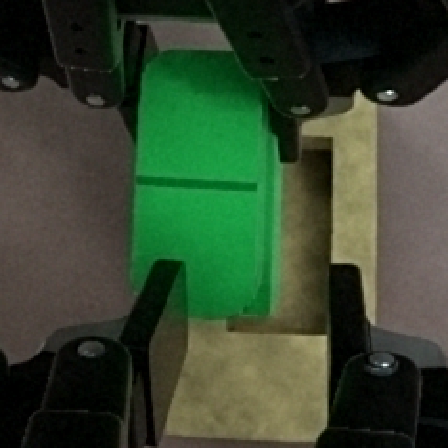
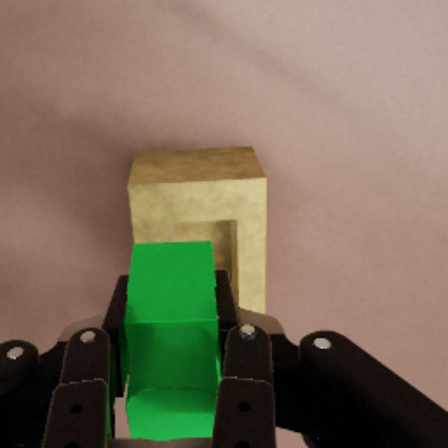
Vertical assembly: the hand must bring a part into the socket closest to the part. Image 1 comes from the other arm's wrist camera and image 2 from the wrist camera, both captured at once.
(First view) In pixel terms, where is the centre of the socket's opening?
(280, 234)
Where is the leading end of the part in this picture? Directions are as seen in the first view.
(226, 184)
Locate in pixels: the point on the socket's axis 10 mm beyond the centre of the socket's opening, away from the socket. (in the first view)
(279, 233)
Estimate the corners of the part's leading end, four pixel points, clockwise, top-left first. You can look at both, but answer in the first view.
(177, 73), (285, 77), (279, 296), (167, 290)
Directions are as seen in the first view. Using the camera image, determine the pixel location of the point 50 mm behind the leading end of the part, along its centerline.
(199, 184)
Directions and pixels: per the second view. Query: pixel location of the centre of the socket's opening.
(206, 275)
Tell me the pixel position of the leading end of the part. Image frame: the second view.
(176, 299)
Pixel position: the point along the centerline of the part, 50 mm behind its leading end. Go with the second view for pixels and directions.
(176, 428)
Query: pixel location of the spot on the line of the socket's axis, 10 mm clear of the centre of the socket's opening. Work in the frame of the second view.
(207, 289)
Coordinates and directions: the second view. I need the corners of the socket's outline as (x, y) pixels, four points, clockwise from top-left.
(170, 222), (237, 219), (239, 323), (178, 326)
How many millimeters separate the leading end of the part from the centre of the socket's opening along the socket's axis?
28.7 mm
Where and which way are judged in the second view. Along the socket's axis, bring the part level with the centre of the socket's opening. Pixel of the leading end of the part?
(176, 255)
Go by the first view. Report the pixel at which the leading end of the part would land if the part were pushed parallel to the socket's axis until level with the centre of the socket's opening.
(236, 193)
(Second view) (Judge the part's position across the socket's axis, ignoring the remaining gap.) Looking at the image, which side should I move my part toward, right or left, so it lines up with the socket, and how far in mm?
Right, 14.4 mm
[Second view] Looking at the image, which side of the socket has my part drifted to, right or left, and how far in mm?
Left, 14.4 mm
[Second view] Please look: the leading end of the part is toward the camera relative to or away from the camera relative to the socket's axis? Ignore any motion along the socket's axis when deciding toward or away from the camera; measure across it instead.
toward
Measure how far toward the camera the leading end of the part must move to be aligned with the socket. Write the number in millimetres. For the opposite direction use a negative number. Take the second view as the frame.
-12.5
